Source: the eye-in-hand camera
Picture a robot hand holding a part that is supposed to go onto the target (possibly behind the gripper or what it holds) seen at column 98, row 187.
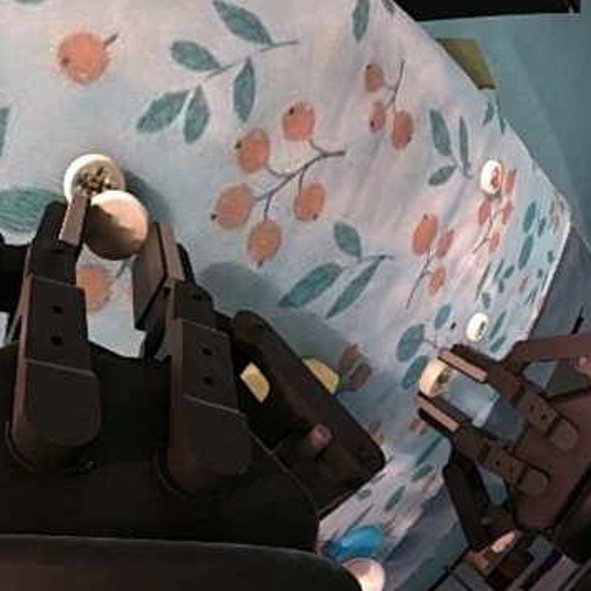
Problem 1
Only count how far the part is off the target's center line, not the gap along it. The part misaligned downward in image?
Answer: Yes
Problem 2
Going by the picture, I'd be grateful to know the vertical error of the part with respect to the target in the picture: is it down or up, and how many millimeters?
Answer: Down, 10.2 mm
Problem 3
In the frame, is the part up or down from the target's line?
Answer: It's down from the line in the frame.
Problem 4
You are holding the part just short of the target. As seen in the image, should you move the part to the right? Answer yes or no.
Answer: No
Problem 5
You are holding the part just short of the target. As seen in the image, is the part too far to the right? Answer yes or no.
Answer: Yes
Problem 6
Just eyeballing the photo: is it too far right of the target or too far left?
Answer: It's too far right.
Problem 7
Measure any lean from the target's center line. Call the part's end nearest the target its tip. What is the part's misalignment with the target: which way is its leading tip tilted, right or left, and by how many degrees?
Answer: Right, 11.2 degrees
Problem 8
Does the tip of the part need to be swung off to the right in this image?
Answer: No.
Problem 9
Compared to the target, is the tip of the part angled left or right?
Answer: Right.
